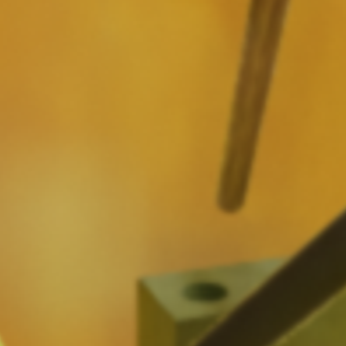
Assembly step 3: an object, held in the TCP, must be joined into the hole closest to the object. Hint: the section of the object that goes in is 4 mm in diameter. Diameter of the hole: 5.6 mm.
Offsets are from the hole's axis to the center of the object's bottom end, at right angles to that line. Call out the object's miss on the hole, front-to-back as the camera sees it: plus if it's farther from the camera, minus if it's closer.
+2 mm
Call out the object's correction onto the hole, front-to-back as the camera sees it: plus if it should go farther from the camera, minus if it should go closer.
-2 mm
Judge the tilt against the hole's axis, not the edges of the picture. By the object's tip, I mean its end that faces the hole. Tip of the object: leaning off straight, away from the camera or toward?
Away
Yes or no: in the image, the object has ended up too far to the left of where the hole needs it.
No
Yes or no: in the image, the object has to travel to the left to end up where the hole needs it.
Yes
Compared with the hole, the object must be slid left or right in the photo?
Left
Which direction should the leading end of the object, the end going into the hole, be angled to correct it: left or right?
right
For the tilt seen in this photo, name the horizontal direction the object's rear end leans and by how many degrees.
Right, 8°
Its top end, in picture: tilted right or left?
right
